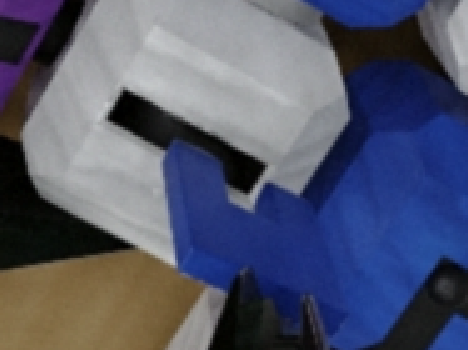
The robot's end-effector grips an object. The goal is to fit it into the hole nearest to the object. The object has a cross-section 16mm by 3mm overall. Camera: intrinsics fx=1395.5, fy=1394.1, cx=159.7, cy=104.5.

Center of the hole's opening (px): (187, 144)
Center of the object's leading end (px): (234, 170)
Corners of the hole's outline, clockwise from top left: (124, 89), (268, 166), (248, 197), (105, 121)
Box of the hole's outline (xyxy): [105, 89, 268, 197]
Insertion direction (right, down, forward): [-0.03, -0.34, 0.94]
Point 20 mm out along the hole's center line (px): (197, 228)
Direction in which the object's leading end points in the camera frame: [-0.07, -0.44, 0.90]
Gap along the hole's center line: 1 mm
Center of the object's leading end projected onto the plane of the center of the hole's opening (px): (233, 166)
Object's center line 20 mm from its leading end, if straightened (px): (251, 259)
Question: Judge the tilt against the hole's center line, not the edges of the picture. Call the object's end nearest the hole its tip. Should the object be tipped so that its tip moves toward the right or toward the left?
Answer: Its tip should move toward the right.
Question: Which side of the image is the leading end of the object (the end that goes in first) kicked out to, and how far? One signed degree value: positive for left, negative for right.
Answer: 2°
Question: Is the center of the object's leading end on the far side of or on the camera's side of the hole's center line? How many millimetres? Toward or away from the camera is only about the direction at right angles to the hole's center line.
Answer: Far side, 3 mm
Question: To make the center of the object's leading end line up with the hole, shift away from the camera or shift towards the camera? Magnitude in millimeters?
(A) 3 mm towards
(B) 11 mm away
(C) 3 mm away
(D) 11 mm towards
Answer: A
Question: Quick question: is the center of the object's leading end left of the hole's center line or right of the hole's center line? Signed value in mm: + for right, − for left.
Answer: +4
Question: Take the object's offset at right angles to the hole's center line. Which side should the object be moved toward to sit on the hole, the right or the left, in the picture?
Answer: left
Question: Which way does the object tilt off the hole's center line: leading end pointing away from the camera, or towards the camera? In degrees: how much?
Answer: Towards, 6°
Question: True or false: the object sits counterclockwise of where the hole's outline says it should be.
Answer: True.
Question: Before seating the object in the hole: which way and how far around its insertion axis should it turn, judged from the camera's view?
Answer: clockwise 2°
